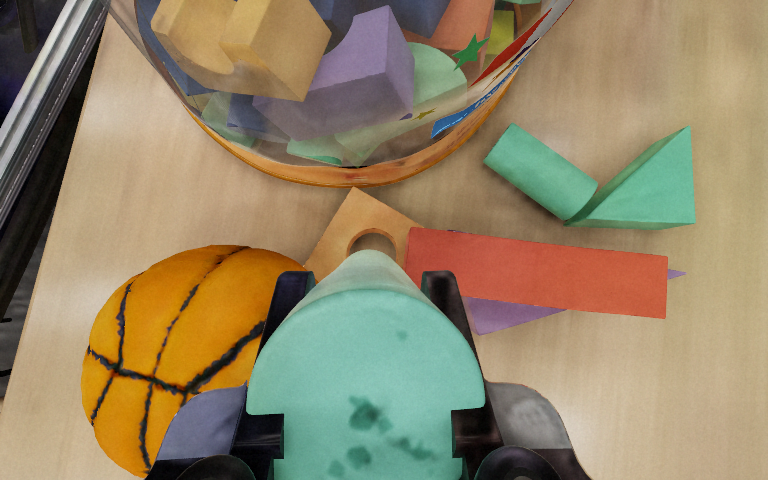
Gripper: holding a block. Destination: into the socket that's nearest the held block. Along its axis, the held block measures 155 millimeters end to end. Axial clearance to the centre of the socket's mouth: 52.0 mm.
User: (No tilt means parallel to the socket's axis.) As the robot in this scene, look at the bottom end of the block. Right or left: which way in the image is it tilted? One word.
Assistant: left
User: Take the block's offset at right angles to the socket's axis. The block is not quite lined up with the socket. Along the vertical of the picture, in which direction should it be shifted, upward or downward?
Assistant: Upward
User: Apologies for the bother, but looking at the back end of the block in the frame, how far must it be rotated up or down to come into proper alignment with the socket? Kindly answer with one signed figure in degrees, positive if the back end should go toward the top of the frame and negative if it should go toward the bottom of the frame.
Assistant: +7°
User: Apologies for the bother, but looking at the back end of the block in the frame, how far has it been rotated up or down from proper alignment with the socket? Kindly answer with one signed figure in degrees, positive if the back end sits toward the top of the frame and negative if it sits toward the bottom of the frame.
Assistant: -7°
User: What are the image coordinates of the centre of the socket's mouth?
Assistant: (372, 255)
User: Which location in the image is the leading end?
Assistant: (369, 281)
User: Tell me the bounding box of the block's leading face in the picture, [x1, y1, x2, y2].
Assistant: [337, 249, 401, 313]
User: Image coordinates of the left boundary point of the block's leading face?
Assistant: (336, 281)
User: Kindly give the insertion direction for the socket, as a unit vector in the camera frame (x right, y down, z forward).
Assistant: [-0.01, 0.11, 0.99]
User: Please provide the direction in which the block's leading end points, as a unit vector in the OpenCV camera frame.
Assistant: [-0.04, -0.01, 1.00]
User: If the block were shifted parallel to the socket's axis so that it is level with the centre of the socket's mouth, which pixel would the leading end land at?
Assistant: (371, 281)
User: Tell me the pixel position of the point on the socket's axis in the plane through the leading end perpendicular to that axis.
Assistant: (370, 249)
